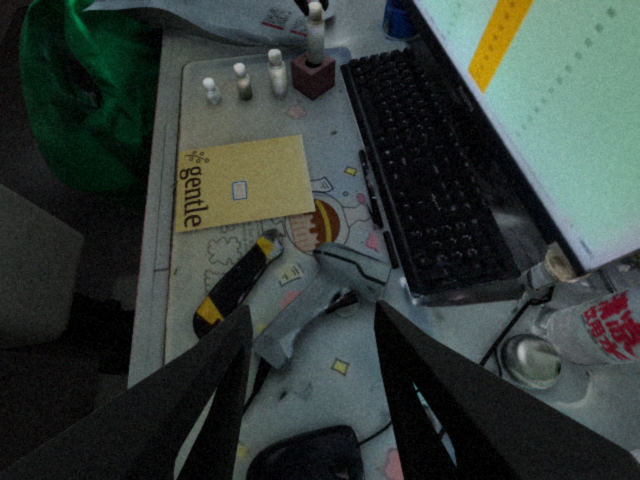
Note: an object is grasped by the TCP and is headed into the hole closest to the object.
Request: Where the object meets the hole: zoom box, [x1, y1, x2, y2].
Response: [270, 0, 370, 100]
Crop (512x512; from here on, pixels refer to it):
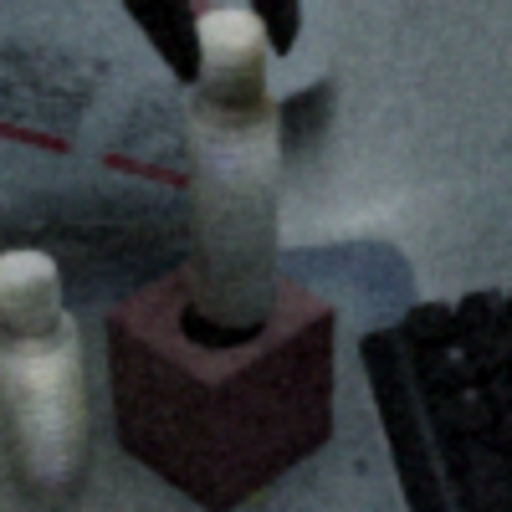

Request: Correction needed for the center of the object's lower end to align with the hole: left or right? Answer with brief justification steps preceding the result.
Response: Bottom at (237, 303), hole at (222, 320)
Gap along the axis ≈ 5.7 mm
Pushed straight in, it lands at (237, 320)
Its miss has a component of 15.1 px right
Scale that way ≈ 3.1 px/mm
Offset = 15.1 / 3.1 = 4.9 mm
So: Left
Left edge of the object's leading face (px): (196, 305)
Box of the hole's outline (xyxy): [179, 293, 265, 349]
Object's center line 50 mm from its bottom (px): (232, 140)
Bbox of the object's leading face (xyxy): [197, 276, 277, 330]
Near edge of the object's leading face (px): (238, 330)
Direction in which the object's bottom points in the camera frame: [0.02, 0.41, 0.91]
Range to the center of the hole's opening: 58.5 cm
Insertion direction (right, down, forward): [0.02, 0.43, 0.90]
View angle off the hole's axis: 55°
